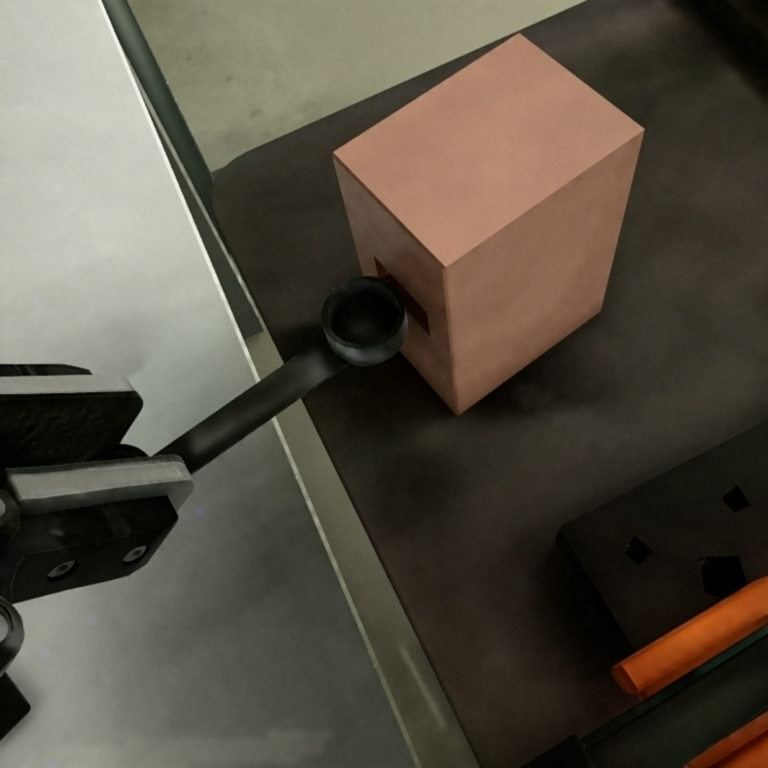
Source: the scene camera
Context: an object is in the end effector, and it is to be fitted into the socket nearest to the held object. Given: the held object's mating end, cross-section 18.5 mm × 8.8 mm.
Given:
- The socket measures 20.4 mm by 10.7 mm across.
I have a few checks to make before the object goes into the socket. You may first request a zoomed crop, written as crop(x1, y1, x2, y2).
crop(70, 170, 470, 570)
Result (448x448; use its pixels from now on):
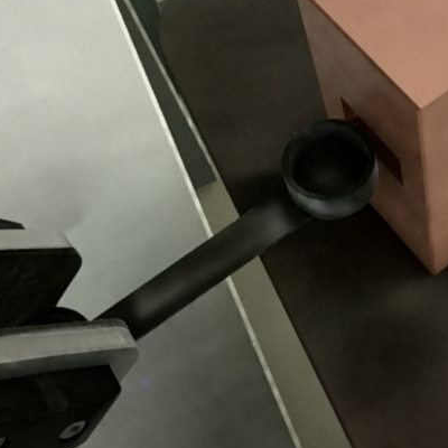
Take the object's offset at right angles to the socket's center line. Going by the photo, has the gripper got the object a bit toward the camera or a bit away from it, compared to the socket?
A bit toward the camera, 1.8 mm.
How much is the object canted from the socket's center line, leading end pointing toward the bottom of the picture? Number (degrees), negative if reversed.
-1
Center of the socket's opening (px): (371, 141)
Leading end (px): (367, 142)
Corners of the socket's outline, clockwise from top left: (339, 95), (399, 160), (403, 186), (346, 124)
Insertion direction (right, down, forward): [0.80, -0.57, 0.17]
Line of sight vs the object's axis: 75°
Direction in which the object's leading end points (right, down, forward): [0.79, -0.58, 0.17]
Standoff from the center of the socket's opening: 1.3 mm
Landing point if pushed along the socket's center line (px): (373, 139)
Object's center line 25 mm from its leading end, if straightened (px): (267, 212)
